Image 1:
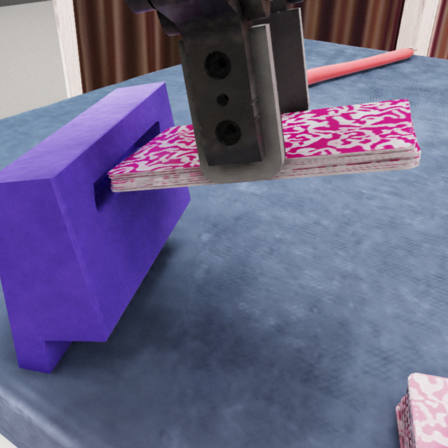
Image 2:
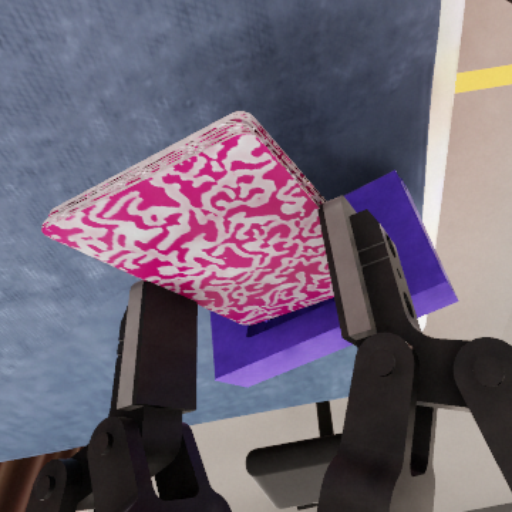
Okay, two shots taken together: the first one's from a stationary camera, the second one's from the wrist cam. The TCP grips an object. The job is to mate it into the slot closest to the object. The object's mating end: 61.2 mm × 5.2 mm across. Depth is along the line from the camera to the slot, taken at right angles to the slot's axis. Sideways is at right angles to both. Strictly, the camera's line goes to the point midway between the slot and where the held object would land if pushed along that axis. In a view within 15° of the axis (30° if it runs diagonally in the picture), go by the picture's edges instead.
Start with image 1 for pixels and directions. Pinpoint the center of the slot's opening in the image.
(132, 161)
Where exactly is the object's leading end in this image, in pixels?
(139, 155)
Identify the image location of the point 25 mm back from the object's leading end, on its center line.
(207, 148)
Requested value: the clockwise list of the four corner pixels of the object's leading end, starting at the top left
(103, 175), (163, 128), (166, 141), (107, 191)
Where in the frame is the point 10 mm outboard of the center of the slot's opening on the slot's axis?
(158, 158)
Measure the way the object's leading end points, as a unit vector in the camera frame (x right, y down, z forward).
[-0.94, 0.05, 0.34]
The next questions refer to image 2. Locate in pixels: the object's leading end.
(313, 298)
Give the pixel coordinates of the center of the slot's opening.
(313, 298)
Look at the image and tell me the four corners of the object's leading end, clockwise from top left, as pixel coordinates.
(253, 314), (379, 268), (382, 280), (254, 326)
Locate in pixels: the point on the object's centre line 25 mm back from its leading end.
(280, 276)
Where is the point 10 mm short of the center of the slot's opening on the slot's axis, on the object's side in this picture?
(301, 290)
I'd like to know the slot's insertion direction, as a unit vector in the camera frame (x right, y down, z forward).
[0.43, 0.44, 0.79]
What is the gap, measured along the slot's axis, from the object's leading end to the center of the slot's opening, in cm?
0.4
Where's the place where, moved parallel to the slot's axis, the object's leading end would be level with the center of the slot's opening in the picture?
(318, 301)
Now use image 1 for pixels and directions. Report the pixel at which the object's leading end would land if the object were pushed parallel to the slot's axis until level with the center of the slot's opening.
(129, 156)
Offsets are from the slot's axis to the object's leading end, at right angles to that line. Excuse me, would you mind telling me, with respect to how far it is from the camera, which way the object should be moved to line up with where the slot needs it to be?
Farther from the camera
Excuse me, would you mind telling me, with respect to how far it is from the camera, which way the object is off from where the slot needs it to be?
Too near the camera
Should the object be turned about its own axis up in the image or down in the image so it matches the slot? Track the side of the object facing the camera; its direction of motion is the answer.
down
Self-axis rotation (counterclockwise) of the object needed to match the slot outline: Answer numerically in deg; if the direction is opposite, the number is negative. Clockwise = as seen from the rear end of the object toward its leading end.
+4
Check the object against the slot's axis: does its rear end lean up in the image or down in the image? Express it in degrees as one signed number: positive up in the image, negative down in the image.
0
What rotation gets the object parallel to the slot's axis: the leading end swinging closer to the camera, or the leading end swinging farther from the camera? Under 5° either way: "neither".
neither
